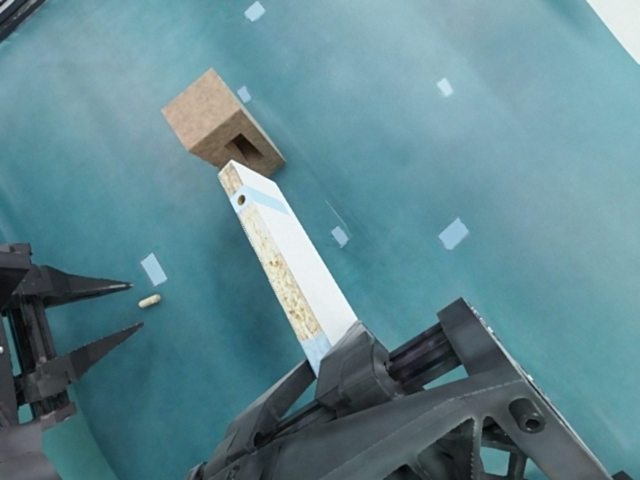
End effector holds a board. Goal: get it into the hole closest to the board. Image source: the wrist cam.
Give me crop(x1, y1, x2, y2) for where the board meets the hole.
crop(100, 60, 410, 370)
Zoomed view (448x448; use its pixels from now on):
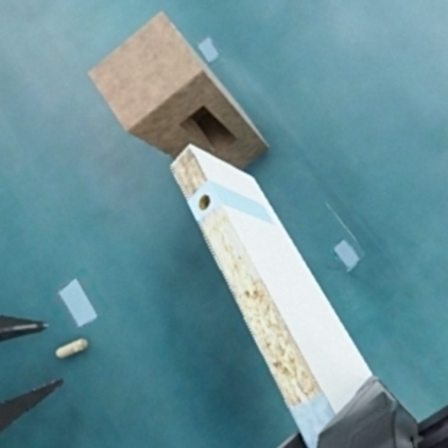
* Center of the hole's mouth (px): (211,132)
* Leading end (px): (215,172)
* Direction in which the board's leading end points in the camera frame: [-0.49, -0.78, 0.40]
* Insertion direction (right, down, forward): [-0.57, -0.81, 0.13]
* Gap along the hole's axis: 2.84 cm
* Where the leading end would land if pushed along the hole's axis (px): (189,134)
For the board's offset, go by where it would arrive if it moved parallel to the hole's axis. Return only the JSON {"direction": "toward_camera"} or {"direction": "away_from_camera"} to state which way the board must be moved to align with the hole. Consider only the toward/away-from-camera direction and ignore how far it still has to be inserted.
{"direction": "away_from_camera"}
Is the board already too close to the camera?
Yes
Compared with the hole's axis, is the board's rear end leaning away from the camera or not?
No
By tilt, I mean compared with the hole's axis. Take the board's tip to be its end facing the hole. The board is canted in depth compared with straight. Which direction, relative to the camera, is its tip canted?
Away from the camera
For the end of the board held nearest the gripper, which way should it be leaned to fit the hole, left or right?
right
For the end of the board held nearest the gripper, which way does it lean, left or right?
left
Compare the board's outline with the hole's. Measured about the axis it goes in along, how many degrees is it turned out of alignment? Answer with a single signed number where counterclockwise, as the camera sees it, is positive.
+12 degrees
